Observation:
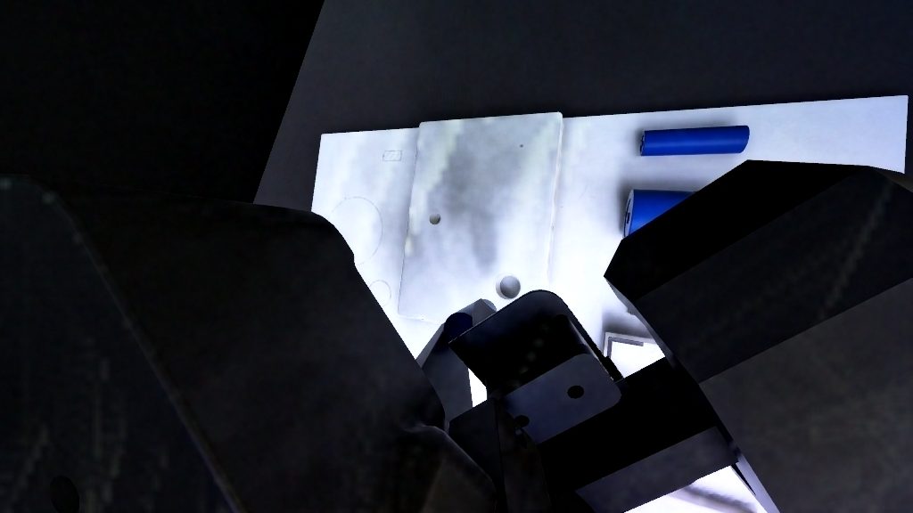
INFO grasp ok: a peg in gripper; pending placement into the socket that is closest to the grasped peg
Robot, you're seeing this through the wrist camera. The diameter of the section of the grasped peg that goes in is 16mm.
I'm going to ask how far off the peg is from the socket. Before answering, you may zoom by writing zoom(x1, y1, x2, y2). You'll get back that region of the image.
zoom(410, 250, 540, 380)
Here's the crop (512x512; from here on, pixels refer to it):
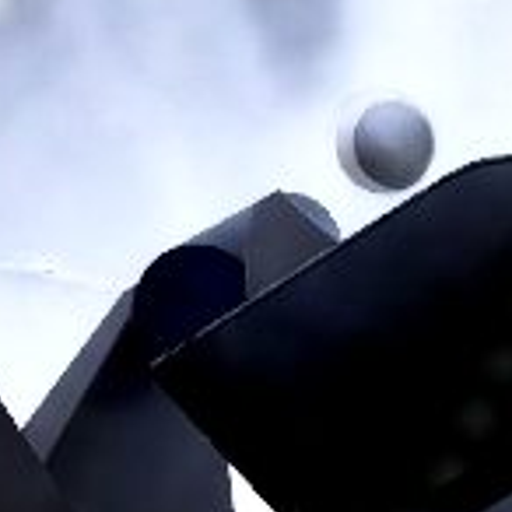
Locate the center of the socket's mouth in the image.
(383, 143)
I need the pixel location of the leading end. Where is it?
(289, 245)
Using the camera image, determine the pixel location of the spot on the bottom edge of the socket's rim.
(384, 193)
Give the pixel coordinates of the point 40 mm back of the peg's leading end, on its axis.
(217, 300)
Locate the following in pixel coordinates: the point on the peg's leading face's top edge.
(288, 191)
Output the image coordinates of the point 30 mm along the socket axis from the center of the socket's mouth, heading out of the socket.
(342, 145)
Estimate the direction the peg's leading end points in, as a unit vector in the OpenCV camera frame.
[0.29, 0.01, 0.96]
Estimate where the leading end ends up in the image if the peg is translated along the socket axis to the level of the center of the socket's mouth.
(338, 230)
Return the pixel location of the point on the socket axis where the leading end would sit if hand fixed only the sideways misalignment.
(341, 145)
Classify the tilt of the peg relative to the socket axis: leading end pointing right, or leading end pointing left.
Left
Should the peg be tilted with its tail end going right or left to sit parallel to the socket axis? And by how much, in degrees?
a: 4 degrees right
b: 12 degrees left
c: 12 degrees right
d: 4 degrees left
d
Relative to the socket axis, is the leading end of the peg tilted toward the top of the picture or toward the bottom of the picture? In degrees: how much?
Up, 4 degrees
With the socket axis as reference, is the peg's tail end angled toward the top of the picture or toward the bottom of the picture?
Down
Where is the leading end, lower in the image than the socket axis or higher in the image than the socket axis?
Lower
